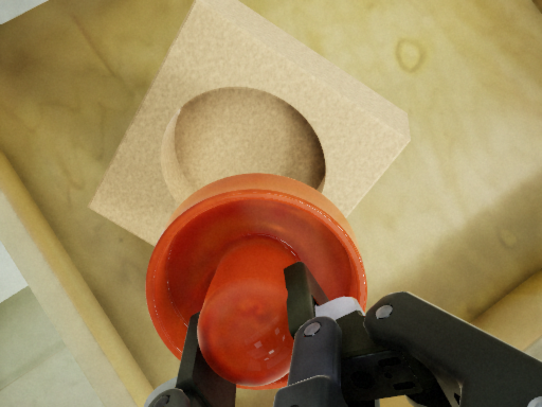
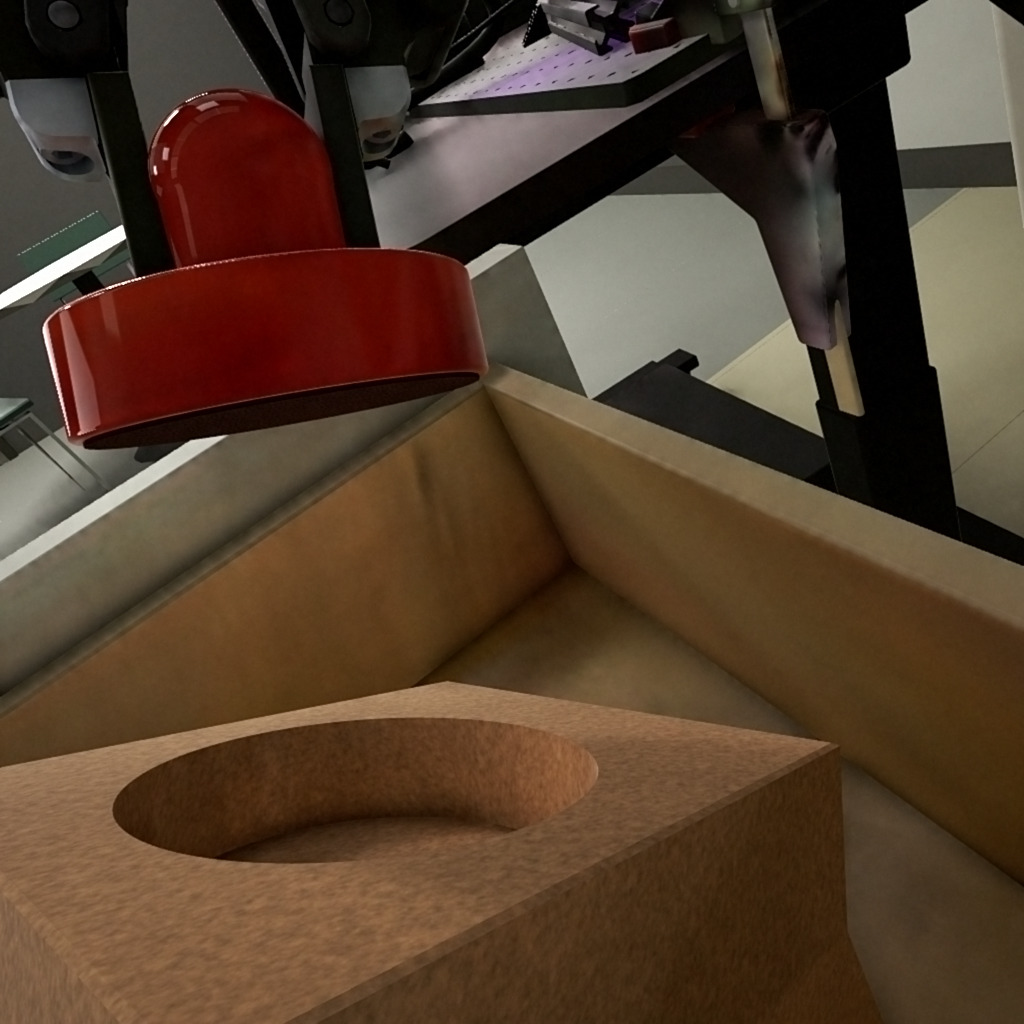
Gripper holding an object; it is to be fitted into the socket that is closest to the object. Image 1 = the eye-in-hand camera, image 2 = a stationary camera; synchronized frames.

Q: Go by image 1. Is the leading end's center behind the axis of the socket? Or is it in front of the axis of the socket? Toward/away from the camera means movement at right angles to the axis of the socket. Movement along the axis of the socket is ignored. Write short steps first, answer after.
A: Image 1: leading end at (258, 270), socket at (241, 168)
Image 2: leading end at (294, 414), socket at (368, 769)
Let g be the gap along the axis, d the offset away from image 1's camera, and s the offset to the right in image 1
s ≈ 20.8 mm
In image 1 it looks 31.4 mm out along the axis: 0.47 g + 0.88 d - 0.07 s = 31.4
In image 2 it looks 64.3 mm out along the axis: 0.96 g + 0.2 d + 0.18 s = 64.3
Solving: g = 62.2 mm, d = 4.1 mm
Answer: Behind
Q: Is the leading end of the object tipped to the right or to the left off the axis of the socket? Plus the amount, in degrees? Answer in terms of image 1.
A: Left, 4°
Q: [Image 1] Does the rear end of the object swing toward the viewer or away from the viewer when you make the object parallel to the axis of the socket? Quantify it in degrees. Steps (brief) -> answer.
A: If it were straight, the object would be seen about 37° from end-on
It's seen about 25° from end-on
Its rear end leans 37 - 25 = 12° toward the viewer, so its leading end points away from the viewer
Answer: Away, 12°
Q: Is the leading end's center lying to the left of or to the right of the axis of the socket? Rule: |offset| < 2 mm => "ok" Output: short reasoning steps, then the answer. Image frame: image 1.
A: Leading end at (258, 270), socket at (241, 168)
Gap along the axis ≈ 62.0 mm
Pushed straight in, it lands at (281, 192)
Its miss has a component of 46.0 px to the right
Scale that way ≈ 2.21 px/mm
Offset = 46.0 / 2.21 = 20.8 mm
Answer: Right
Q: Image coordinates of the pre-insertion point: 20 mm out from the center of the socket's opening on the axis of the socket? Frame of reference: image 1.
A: (232, 188)
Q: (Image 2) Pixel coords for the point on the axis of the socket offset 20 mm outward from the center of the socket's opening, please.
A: (366, 647)
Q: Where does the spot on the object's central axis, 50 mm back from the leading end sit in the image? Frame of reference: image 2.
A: (234, 139)
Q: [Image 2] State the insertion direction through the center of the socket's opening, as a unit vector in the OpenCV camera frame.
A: [0.02, 1.00, -0.04]
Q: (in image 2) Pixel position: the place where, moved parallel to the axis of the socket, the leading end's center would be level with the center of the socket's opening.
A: (298, 748)
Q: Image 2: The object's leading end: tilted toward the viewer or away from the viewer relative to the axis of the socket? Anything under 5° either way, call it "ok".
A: Away
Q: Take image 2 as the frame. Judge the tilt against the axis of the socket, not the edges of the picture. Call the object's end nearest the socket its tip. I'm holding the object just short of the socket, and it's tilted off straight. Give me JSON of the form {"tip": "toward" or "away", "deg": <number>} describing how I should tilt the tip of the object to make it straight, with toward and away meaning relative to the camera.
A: {"tip": "toward", "deg": 6}
